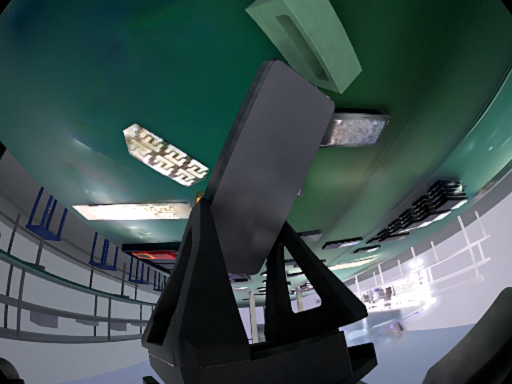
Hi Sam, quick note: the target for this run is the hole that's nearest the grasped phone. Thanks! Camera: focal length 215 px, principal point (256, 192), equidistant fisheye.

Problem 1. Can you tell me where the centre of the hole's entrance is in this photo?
(304, 49)
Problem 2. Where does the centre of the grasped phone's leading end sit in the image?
(304, 81)
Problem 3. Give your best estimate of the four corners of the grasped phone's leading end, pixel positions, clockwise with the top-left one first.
(265, 58), (276, 54), (337, 102), (324, 102)
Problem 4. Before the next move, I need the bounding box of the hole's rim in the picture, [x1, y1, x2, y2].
[274, 14, 330, 82]
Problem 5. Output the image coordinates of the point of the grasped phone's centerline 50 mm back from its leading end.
(270, 158)
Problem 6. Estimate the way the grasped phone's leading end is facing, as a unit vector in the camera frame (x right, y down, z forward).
[0.40, -0.90, -0.16]
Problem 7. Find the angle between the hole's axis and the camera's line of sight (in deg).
61.2°
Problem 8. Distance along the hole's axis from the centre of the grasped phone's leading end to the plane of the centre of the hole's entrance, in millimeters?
17.7 mm
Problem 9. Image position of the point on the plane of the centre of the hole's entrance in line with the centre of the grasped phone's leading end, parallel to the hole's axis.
(322, 62)
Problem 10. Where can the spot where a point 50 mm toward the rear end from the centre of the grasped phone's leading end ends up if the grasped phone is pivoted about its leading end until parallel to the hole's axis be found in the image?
(247, 144)
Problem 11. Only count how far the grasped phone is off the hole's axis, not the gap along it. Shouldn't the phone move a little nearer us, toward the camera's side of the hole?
No
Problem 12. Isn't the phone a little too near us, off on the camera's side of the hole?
Yes
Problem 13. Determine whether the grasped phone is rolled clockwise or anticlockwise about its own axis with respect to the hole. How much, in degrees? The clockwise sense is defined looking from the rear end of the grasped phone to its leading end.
Anticlockwise, 9.5°
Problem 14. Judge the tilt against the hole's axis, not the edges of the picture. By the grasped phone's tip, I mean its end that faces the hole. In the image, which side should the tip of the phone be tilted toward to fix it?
Right
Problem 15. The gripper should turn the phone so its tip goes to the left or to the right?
So the tip goes to the right.
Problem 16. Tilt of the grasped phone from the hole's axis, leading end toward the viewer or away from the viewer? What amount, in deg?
Away, 3.0°
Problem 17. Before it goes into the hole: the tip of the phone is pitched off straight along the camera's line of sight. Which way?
Away from the lens
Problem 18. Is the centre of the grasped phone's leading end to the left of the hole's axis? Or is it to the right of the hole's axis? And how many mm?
Right, 12.8 mm
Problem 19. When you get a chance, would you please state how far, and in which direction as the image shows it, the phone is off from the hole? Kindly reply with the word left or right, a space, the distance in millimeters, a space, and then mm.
right 12.8 mm
